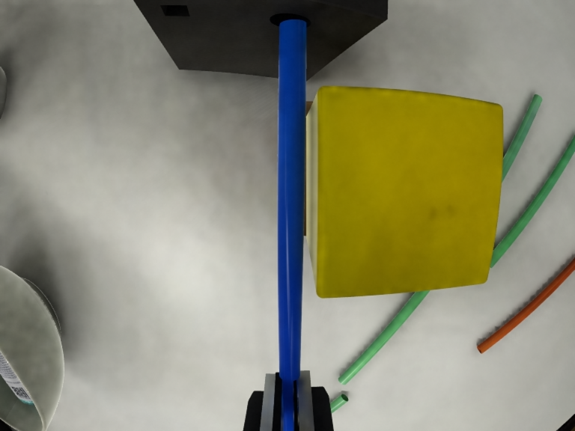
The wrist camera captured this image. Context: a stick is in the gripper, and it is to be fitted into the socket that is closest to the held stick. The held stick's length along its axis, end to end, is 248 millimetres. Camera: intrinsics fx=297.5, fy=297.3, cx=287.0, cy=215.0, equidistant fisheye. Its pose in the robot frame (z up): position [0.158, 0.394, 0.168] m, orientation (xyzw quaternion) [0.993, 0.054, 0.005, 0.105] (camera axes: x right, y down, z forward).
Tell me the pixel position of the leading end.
(293, 23)

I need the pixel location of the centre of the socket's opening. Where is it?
(290, 21)

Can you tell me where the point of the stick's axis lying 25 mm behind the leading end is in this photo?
(293, 100)

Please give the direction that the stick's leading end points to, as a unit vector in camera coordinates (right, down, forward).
[0.00, -0.97, -0.23]

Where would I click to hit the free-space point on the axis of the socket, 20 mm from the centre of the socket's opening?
(283, 81)

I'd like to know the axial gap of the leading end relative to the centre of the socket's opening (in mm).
1

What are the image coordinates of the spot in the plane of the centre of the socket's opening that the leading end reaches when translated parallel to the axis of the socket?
(293, 21)

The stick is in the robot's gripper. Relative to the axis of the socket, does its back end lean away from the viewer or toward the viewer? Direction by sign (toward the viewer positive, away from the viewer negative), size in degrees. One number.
-1.0

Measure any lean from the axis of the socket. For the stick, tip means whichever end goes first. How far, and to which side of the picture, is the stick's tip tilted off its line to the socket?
6.3° to the left

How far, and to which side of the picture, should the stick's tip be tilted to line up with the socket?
6.3° to the right

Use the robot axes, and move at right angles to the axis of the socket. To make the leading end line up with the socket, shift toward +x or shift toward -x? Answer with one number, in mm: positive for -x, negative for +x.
1

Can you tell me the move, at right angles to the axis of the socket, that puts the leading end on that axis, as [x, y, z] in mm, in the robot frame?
[-0.9, 0.0, 0.0]

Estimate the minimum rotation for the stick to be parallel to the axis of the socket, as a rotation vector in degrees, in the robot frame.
[-1, 0, -6]

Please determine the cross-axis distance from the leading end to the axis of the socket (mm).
1
